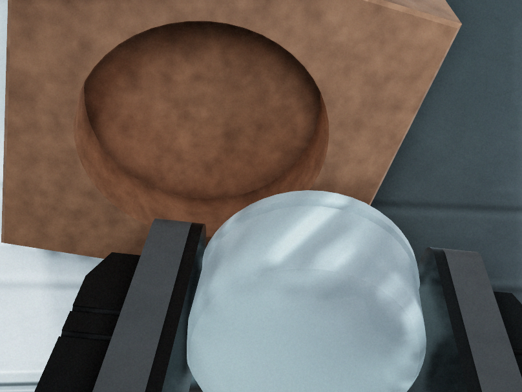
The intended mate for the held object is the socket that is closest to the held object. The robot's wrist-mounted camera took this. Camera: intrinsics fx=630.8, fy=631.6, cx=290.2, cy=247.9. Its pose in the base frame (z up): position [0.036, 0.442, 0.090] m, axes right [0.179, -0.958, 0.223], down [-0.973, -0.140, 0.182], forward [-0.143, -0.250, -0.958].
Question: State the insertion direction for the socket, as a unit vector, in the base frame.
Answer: [0.54, 0.00, -0.84]
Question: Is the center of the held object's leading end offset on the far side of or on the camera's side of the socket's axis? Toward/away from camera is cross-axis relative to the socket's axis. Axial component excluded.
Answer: Far side
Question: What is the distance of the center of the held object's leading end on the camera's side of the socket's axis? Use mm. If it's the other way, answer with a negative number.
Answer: -16.7
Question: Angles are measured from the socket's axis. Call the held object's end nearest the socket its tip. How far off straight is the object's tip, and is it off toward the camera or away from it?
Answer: 9°, away from the camera
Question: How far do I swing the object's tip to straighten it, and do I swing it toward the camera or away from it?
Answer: 9°, toward the camera
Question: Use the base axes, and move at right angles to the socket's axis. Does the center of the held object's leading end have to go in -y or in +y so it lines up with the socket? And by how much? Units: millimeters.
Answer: 17.9 mm +y
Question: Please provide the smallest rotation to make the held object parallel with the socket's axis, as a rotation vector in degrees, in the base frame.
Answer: [7, -6, 4]
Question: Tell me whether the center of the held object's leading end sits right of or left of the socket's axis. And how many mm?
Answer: 13.5 mm right
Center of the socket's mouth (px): x=204, y=142
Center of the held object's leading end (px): x=308, y=282
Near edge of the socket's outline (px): x=186, y=19
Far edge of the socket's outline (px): x=217, y=236
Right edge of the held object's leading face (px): x=417, y=279
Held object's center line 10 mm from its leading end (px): x=308, y=326
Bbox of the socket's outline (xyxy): [73, 21, 328, 236]
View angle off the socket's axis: 33 degrees
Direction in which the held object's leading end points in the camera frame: [0.02, -0.56, 0.83]
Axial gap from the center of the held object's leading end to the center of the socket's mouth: 13.9 mm
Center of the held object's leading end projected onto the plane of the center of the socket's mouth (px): x=298, y=222
